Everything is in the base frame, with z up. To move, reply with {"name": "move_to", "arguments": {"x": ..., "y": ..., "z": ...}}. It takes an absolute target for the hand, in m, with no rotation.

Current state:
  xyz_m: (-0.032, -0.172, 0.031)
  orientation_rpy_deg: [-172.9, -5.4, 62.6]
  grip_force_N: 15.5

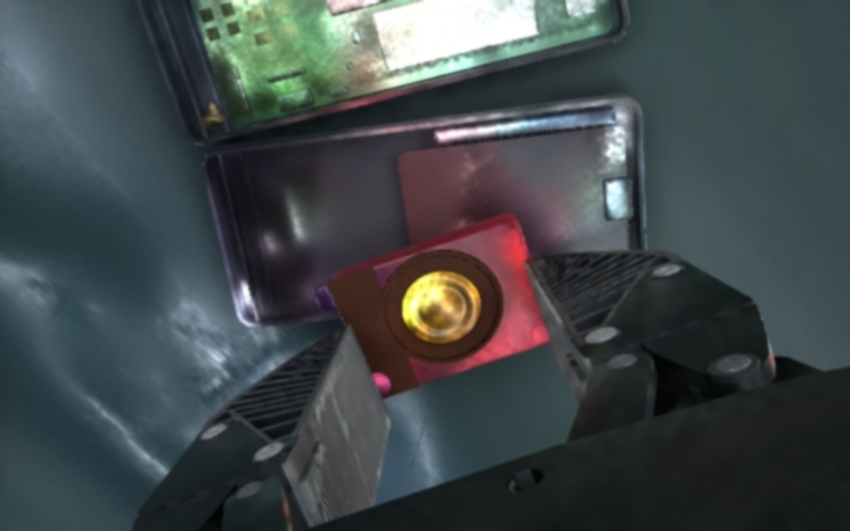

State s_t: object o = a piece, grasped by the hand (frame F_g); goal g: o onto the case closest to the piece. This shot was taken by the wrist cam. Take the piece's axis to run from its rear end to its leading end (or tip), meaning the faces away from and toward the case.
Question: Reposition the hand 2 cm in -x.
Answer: {"name": "move_to", "arguments": {"x": -0.052, "y": -0.172, "z": 0.031}}
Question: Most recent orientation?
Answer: [-172.9, -5.4, 62.6]
